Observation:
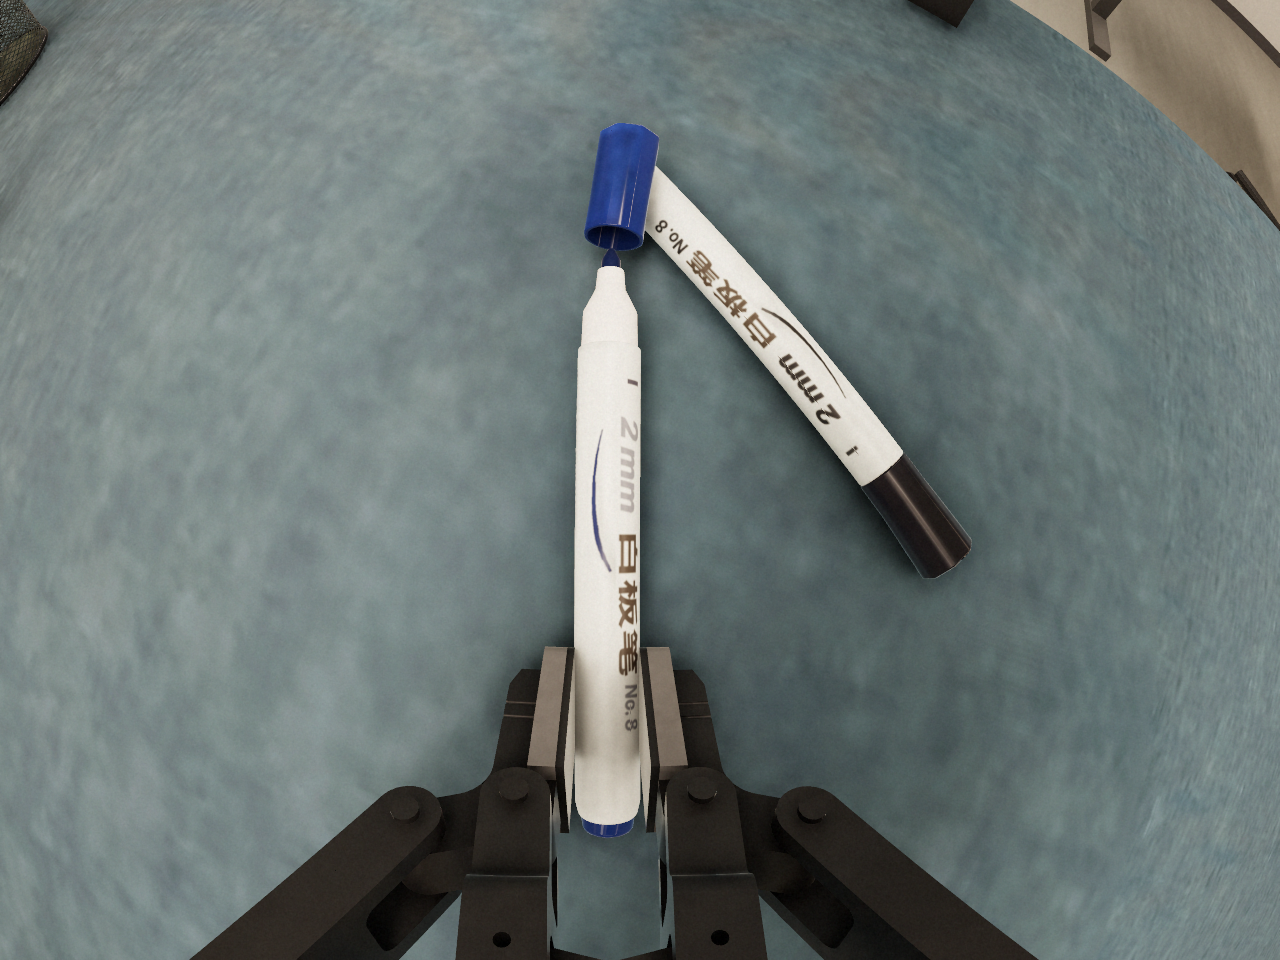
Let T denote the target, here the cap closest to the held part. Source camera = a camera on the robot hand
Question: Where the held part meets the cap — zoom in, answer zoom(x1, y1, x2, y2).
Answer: zoom(520, 200, 700, 380)
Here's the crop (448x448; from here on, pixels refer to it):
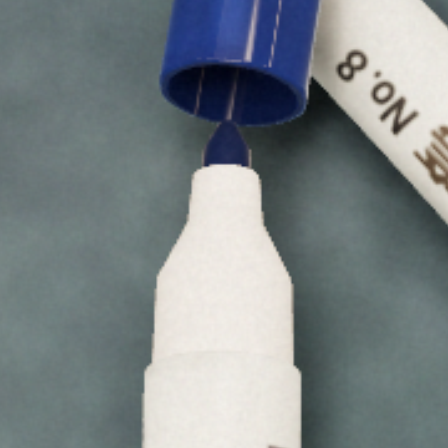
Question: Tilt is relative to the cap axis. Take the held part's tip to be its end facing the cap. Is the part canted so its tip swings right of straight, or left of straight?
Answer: Left
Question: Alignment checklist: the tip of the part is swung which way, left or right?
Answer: left
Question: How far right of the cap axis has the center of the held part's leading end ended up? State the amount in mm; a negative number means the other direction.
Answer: 0
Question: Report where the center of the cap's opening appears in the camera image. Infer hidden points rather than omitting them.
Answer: (232, 95)
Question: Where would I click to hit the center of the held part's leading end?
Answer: (227, 123)
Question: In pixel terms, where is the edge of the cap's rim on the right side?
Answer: (298, 105)
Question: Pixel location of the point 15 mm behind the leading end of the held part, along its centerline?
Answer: (224, 263)
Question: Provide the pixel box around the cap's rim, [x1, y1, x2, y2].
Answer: [167, 65, 297, 124]
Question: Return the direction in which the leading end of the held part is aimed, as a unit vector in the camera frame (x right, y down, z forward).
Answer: [0.00, -1.00, 0.08]
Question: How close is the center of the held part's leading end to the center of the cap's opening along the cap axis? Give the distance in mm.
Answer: 3 mm
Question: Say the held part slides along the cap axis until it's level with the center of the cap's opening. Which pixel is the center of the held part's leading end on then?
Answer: (231, 96)
